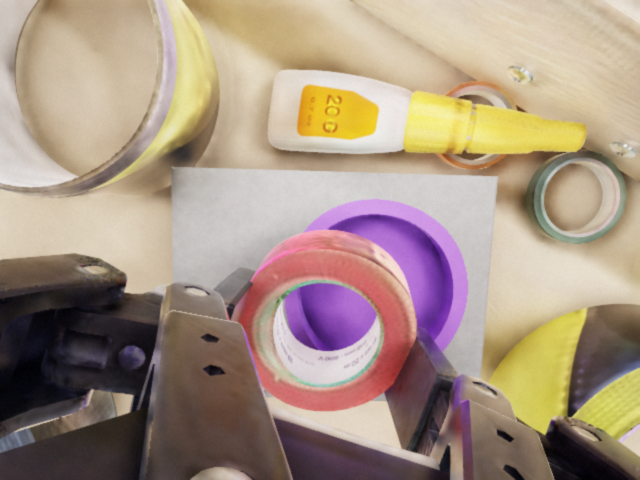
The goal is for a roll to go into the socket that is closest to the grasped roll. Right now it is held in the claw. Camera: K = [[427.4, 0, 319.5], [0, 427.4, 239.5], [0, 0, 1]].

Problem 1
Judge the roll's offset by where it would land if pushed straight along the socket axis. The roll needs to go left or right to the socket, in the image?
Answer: Right

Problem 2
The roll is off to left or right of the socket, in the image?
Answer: Left

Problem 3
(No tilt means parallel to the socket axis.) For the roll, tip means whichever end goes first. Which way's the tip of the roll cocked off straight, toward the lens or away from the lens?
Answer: Toward

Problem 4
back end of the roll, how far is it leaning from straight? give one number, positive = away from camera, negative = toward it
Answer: +10°

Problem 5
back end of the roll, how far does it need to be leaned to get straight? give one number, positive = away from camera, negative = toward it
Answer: -10°

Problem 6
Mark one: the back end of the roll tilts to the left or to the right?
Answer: left
